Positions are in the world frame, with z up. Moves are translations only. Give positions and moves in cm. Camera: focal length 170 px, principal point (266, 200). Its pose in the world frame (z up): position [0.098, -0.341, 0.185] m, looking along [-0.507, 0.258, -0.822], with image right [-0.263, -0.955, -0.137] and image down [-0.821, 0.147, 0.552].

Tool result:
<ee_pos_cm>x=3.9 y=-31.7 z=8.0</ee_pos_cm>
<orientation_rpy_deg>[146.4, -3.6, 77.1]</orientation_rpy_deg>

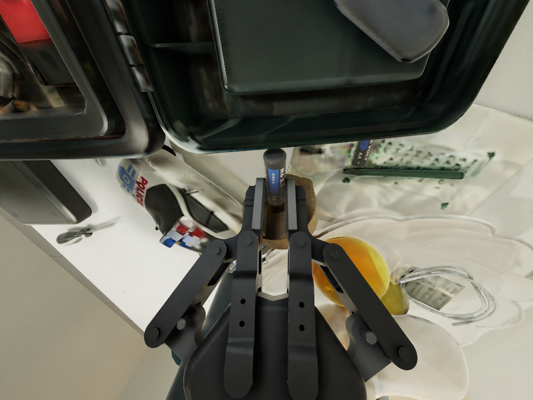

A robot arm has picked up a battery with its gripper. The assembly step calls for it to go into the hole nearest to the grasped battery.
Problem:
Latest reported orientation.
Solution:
[146.4, -3.6, 77.1]
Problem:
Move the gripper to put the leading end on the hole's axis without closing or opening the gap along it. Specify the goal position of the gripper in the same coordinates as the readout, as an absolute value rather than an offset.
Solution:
x=3.8 y=-31.7 z=8.2
